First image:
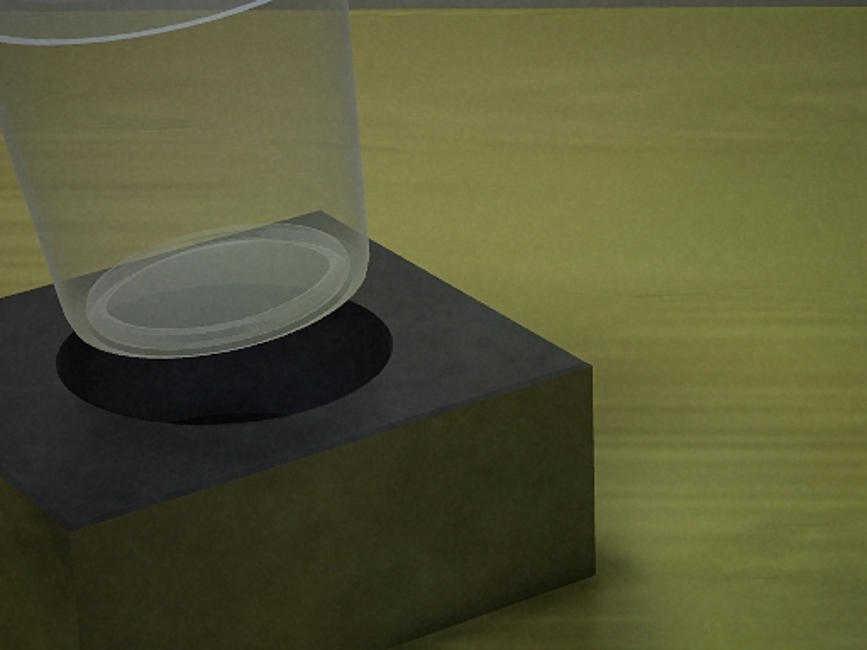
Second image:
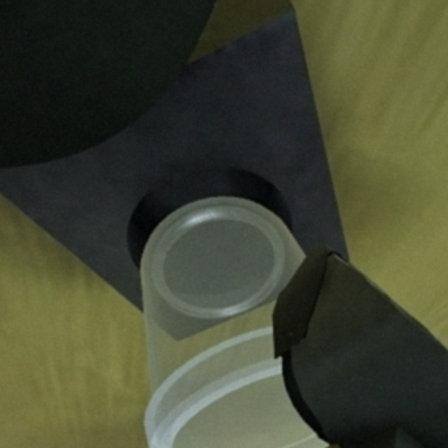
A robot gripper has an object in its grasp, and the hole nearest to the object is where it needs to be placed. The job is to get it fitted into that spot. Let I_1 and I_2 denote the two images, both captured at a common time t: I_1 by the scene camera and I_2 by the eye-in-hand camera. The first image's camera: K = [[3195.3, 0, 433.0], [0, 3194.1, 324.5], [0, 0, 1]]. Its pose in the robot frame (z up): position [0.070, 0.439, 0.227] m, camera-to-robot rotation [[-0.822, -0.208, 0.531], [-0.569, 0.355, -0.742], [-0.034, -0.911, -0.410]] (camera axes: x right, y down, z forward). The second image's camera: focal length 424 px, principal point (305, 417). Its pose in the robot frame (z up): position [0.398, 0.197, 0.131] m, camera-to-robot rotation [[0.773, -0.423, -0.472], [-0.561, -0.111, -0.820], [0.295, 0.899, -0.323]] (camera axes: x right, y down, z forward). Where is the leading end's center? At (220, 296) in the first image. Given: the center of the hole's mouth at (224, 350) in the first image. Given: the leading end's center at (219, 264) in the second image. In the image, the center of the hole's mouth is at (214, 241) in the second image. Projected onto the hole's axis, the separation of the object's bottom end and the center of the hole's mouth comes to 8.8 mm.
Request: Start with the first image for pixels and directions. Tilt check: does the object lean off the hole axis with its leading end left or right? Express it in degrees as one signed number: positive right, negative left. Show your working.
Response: Leading end at (220, 296)
30 mm back along its center line: (179, 102)
If it were straight, that would be at (207, 99)
The difference has a component of 27.7 px left
At about 7.18 px/mm, that's 27.7 / 7.18 = 3.9 mm
Its rear end leans asin(3.9 / 30) = 7° that way, so its leading end points right
Final answer: 7

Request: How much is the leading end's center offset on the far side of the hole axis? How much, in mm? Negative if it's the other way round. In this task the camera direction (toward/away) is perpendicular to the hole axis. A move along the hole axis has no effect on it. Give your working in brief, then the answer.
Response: The first image: leading end at (220, 296), hole at (224, 350)
The second image: leading end at (219, 264), hole at (214, 241)
Let g be the gap along the axis, d the offset away from the first image's camera, and s the offset to the right in the first image
s ≈ -0.1 mm
In the first image it looks 7.9 mm out along the axis: 0.91 g + 0.41 d = 7.9
In the second image it looks -0.4 mm across the axis (right is positive): 0.97 d - 0.26 s = -0.4
Solving: g = 8.9 mm, d = -0.4 mm
Final answer: -0.4
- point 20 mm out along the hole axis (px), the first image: (216, 223)
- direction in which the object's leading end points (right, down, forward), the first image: [0.16, 0.90, 0.41]
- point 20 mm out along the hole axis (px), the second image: (230, 295)
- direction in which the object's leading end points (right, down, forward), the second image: [-0.33, -0.84, 0.43]
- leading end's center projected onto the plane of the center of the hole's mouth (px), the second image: (212, 241)
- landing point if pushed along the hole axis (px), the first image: (224, 351)
